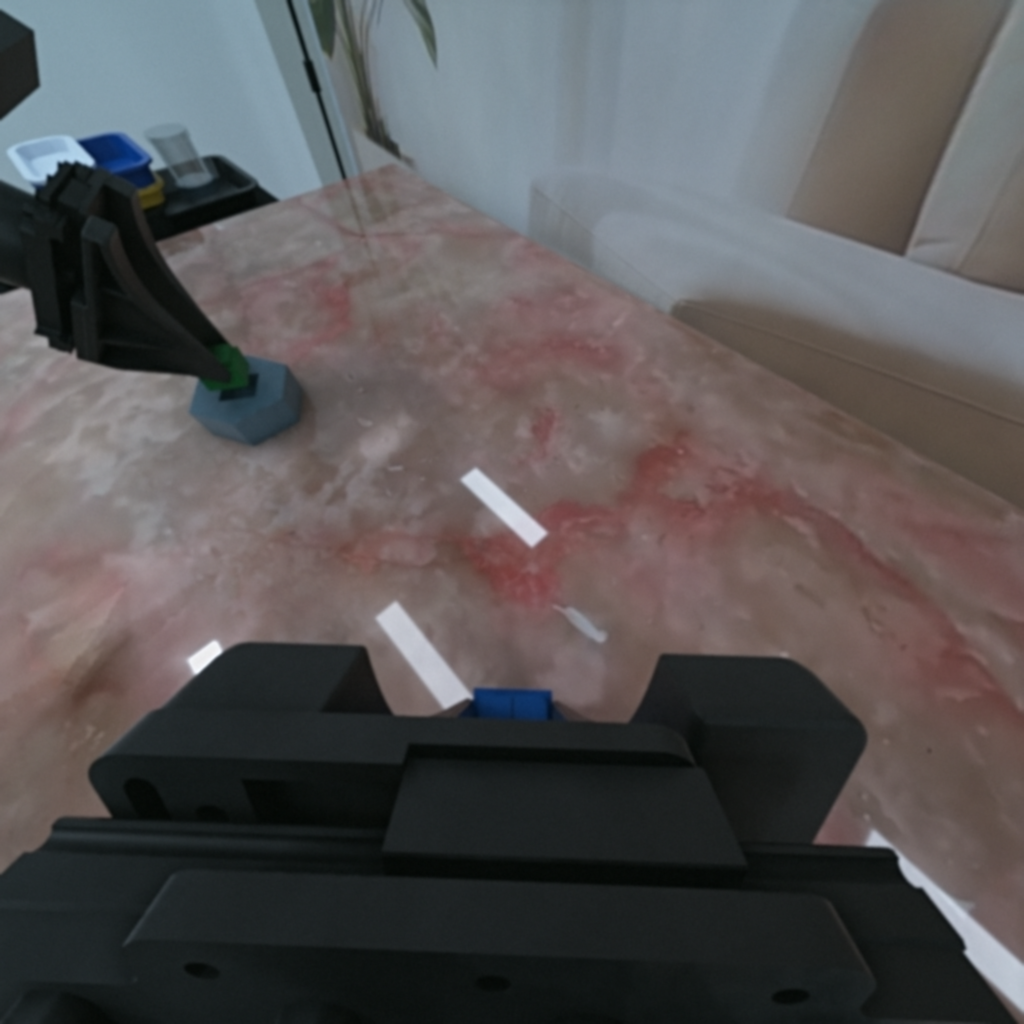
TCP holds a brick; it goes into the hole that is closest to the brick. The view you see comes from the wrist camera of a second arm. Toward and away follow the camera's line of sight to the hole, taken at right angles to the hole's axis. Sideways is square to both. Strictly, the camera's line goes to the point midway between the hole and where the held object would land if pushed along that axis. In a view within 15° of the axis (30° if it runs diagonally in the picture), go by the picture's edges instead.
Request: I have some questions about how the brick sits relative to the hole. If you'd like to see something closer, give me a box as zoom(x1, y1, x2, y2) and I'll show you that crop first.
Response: zoom(170, 350, 270, 450)
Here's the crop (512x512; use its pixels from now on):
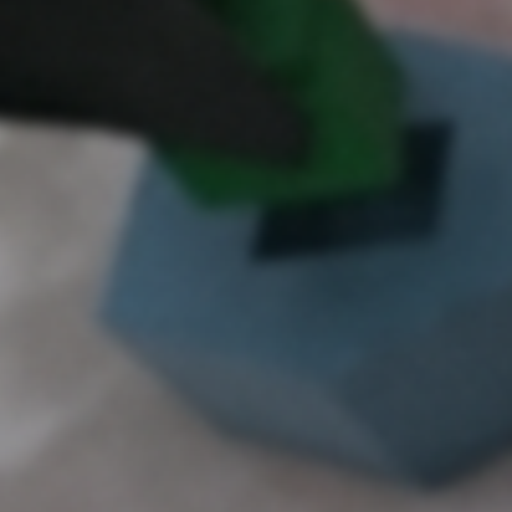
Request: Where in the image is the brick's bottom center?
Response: [307, 139]
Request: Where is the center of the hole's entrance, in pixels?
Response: [354, 189]
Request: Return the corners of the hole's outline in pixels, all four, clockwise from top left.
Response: [276, 142], [457, 116], [435, 238], [246, 265]
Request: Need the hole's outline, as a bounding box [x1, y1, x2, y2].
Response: [246, 116, 457, 265]
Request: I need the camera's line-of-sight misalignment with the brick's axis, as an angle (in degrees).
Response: 57°
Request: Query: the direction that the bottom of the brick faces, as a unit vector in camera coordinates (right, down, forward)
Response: [-0.05, 0.49, 0.87]
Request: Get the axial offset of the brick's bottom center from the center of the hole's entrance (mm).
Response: 9.7 mm
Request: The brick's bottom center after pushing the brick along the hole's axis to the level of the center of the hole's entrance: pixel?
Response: [343, 181]
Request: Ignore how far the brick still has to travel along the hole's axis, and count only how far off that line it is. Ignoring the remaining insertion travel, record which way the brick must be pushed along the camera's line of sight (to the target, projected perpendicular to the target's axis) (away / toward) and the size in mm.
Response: Toward, 3.5 mm
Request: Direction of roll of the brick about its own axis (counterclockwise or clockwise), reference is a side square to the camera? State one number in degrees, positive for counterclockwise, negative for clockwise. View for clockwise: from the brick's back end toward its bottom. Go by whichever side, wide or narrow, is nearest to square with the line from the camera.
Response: -26
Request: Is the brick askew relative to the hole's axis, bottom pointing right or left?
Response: Left
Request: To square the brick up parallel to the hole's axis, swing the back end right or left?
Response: Left
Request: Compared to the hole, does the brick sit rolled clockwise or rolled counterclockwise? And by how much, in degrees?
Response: Counterclockwise, 4°
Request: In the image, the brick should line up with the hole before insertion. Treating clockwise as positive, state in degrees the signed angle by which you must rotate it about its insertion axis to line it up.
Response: +4°
